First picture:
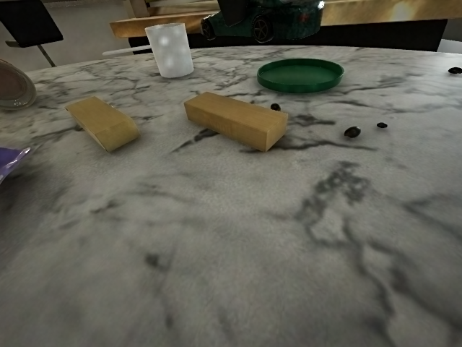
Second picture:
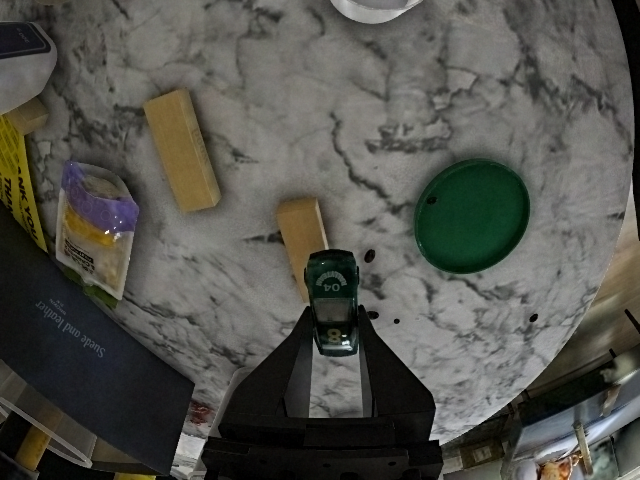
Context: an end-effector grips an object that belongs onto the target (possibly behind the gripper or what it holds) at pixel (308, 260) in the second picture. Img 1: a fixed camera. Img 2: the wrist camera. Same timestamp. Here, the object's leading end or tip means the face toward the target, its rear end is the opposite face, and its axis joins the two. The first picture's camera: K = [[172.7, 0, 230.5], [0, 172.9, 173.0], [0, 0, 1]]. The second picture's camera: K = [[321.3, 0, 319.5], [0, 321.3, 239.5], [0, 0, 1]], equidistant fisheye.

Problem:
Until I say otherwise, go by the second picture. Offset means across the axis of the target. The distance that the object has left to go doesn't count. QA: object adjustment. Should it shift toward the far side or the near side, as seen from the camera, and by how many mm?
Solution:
Far side, 2.8 mm

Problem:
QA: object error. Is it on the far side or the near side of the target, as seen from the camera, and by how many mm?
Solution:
Near side, 2.8 mm

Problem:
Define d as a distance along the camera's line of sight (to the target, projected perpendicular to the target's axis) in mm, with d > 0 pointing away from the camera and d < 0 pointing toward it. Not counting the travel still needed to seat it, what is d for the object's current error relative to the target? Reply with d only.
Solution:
-2.8

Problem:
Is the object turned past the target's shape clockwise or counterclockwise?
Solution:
clockwise

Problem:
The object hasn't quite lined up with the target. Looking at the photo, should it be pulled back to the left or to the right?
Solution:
It should be pulled back to the left.
